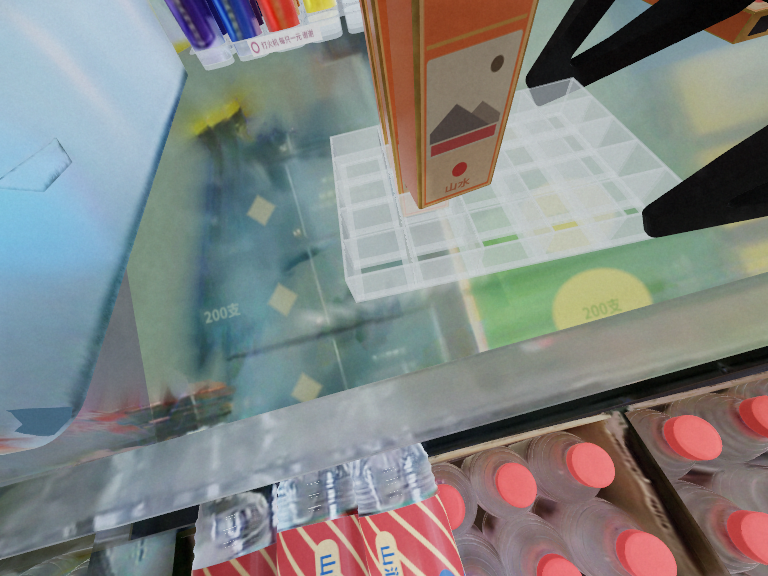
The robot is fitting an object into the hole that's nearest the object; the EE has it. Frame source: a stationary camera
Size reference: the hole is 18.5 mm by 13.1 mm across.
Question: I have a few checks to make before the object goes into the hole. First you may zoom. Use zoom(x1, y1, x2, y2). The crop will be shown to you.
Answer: zoom(290, 0, 750, 460)
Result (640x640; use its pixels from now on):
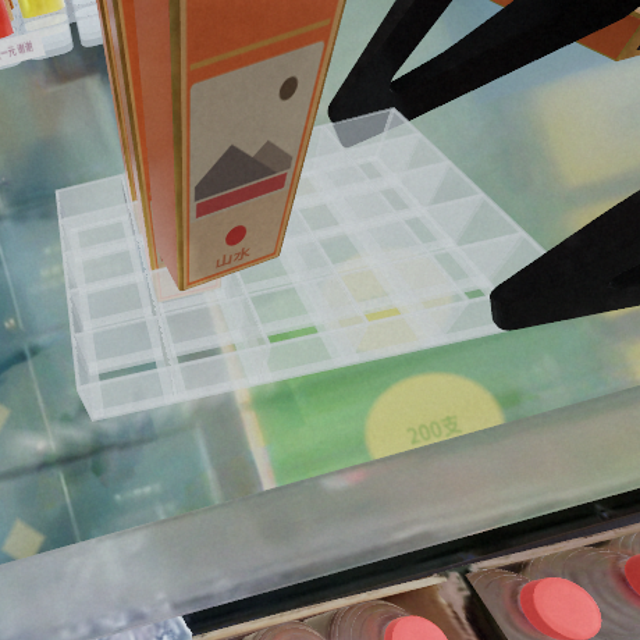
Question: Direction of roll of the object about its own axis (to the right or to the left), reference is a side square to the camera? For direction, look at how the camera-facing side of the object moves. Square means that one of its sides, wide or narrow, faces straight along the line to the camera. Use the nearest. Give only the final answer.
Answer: right
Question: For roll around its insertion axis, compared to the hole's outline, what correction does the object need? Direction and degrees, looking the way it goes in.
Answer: Clockwise 9°
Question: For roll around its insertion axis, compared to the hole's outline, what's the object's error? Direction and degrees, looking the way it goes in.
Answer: Counterclockwise 9°
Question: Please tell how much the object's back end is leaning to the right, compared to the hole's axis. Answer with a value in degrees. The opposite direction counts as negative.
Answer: 2
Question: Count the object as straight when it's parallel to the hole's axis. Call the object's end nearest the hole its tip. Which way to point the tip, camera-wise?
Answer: Toward the camera.
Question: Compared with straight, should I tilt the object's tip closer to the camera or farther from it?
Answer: Closer to the camera.
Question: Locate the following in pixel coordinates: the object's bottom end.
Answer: (215, 252)
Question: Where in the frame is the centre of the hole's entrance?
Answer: (211, 329)
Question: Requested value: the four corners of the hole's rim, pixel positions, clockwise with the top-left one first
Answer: (161, 316), (246, 297), (266, 344), (174, 364)
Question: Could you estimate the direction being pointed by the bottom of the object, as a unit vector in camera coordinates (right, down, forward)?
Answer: [0.12, 0.44, 0.89]
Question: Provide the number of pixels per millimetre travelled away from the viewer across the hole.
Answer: 3.8
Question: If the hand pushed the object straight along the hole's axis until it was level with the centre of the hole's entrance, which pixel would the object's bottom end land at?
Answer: (213, 331)
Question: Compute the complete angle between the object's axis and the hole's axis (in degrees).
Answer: 5 deg
